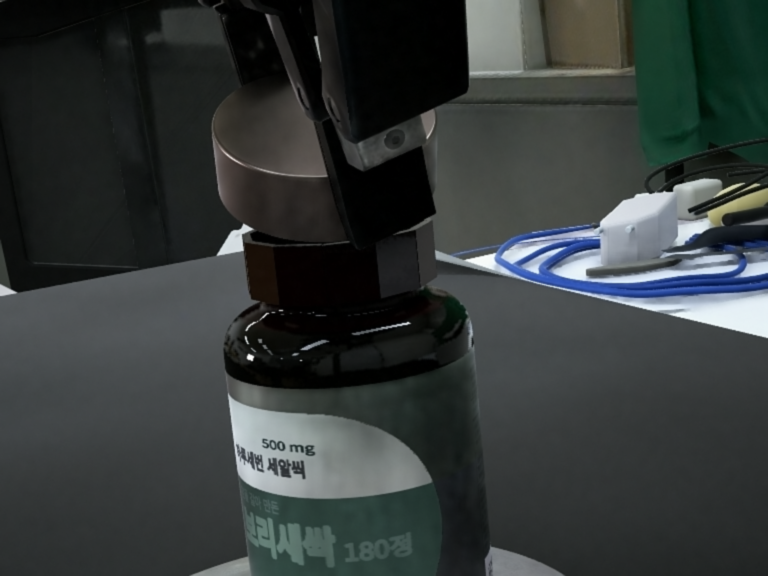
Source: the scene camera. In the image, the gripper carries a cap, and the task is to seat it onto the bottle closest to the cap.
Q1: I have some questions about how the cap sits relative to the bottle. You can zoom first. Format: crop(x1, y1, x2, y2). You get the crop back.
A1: crop(160, 10, 530, 380)
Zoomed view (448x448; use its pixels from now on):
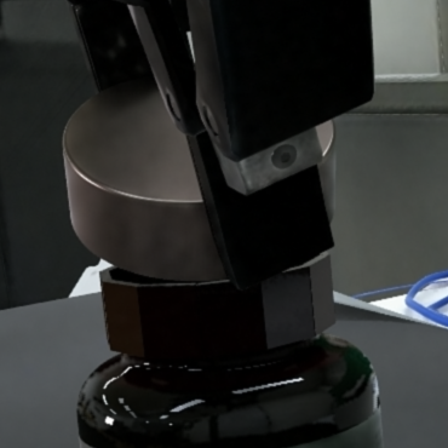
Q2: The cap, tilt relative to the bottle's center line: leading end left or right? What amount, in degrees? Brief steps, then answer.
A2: Leading end at (203, 206)
10 mm back along its center line: (200, 164)
If it were straight, that would be at (198, 158)
The difference has a component of 2.2 px right
At about 4.91 px/mm, that's 2.2 / 4.91 = 0.4 mm
Its back end leans asin(0.4 / 10) = 2° that way, so its leading end points left
So: Left, 2 deg
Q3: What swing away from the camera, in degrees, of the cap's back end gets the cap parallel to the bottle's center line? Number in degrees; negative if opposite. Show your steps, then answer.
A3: If it were straight, the cap would be seen about 82° from end-on
It's seen about 58° from end-on
Its back end leans 82 - 58 = 24° toward the camera, so its leading end points away from the camera
So: +24
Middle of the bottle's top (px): (213, 262)
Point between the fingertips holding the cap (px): (221, 205)
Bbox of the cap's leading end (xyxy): [71, 139, 334, 281]
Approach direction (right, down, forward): [0.09, 0.97, 0.21]
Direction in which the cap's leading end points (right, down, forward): [0.02, 0.80, 0.60]
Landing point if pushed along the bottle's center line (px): (208, 262)
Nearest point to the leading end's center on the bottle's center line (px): (207, 206)
